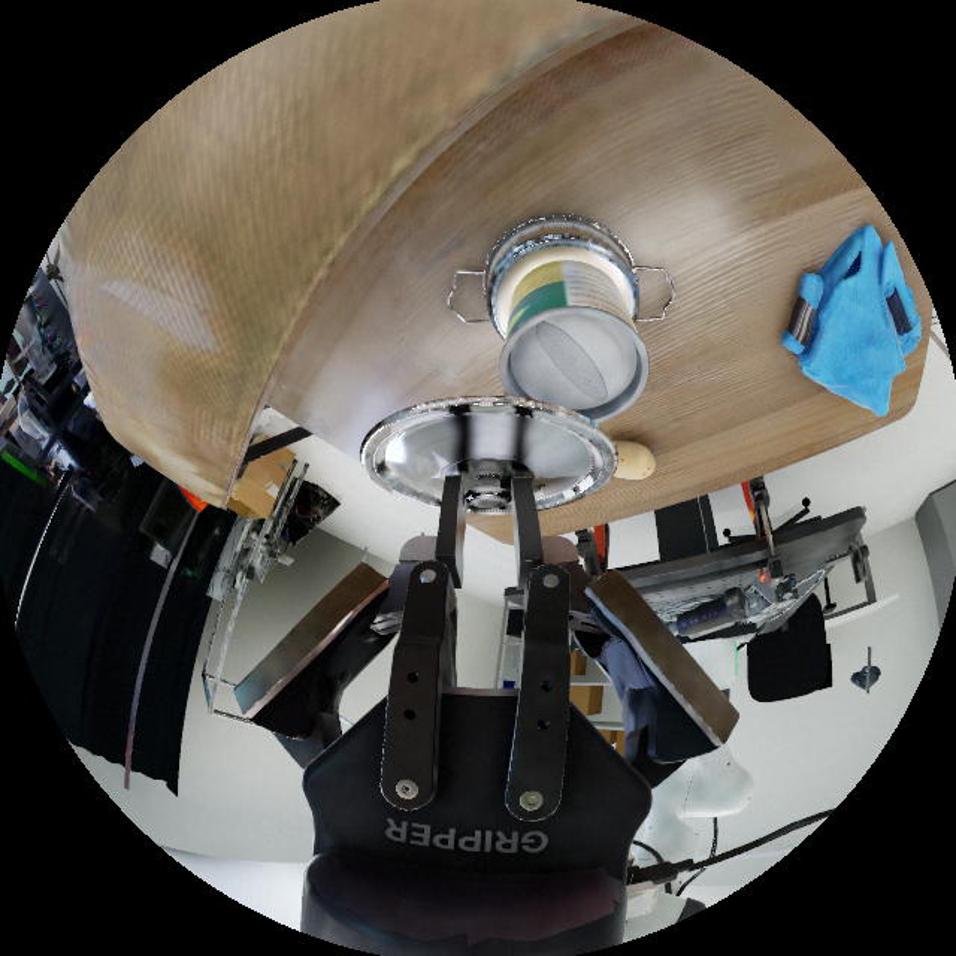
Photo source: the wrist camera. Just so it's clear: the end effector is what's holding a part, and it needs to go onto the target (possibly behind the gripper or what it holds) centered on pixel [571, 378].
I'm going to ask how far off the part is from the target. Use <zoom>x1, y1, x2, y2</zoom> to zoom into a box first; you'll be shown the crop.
<zoom>210, 190, 700, 680</zoom>
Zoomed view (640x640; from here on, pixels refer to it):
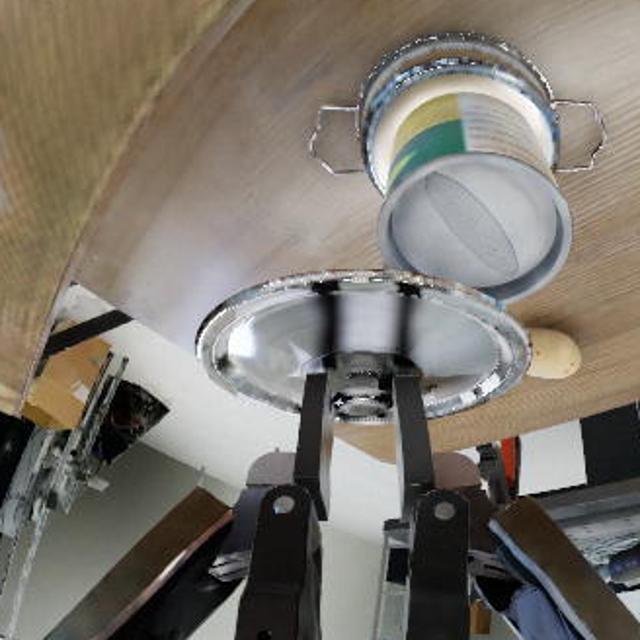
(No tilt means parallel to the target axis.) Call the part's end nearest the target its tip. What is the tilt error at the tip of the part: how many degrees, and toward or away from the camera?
10.4° toward the camera
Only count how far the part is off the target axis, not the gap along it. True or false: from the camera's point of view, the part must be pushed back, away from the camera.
False
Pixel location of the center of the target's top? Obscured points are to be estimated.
x=471, y=246
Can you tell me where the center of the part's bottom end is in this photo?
x=364, y=363
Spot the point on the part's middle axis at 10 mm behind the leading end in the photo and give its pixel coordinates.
x=363, y=395
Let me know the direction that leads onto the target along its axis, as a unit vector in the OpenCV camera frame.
[0.14, -0.83, 0.54]
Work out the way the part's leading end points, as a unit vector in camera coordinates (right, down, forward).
[0.03, -0.92, 0.39]
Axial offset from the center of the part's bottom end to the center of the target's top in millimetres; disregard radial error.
41 mm
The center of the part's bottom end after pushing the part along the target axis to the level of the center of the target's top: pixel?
x=378, y=270
